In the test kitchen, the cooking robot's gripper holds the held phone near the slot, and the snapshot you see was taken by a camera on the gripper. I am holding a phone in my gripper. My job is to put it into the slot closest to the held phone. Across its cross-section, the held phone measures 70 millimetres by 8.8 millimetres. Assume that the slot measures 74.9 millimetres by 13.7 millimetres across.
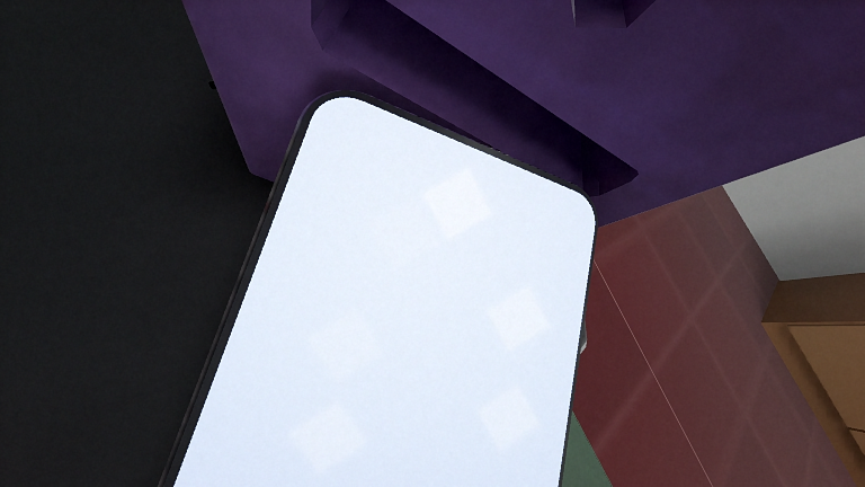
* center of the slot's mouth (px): (496, 117)
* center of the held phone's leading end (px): (475, 148)
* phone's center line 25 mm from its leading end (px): (450, 252)
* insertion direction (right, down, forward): [0.20, -0.90, 0.39]
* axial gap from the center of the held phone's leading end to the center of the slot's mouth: 2.8 mm
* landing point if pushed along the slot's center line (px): (477, 139)
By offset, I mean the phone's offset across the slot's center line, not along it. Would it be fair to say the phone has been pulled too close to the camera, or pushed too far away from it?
pushed
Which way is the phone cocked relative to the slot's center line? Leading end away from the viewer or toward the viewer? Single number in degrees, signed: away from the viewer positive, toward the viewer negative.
-13
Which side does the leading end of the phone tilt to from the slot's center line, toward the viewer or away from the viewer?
toward
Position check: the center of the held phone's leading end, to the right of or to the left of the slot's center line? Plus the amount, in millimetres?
3.2 mm left
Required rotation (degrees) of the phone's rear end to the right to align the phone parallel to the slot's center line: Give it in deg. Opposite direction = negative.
4
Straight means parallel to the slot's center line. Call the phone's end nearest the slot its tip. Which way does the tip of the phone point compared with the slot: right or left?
Right
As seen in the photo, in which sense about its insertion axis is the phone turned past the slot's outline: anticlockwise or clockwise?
anticlockwise
